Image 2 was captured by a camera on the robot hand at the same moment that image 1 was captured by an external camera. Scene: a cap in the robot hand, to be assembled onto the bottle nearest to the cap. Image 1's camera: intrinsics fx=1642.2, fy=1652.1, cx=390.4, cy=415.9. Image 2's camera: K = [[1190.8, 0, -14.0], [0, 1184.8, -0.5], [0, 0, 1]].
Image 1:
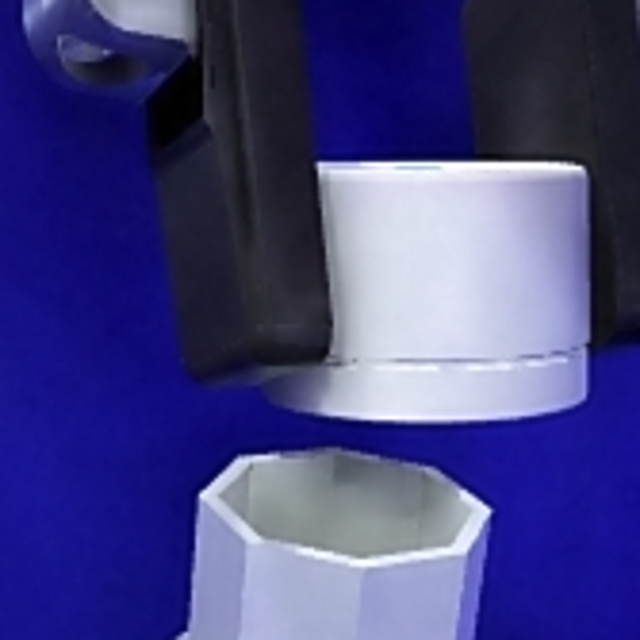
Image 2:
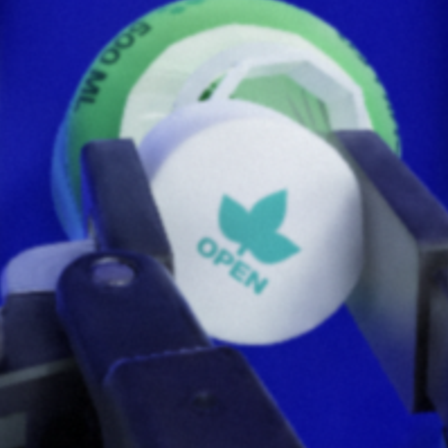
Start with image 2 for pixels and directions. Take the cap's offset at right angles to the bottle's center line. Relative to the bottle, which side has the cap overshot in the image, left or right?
Left
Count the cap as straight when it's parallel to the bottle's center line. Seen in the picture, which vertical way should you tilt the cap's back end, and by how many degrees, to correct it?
Up, 12°
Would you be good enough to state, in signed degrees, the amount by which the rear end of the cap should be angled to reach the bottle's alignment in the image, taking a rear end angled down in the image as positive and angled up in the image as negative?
-12°
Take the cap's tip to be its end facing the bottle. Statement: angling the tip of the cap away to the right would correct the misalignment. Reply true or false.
true
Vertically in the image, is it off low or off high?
Low
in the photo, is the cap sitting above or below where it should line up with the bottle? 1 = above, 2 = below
2
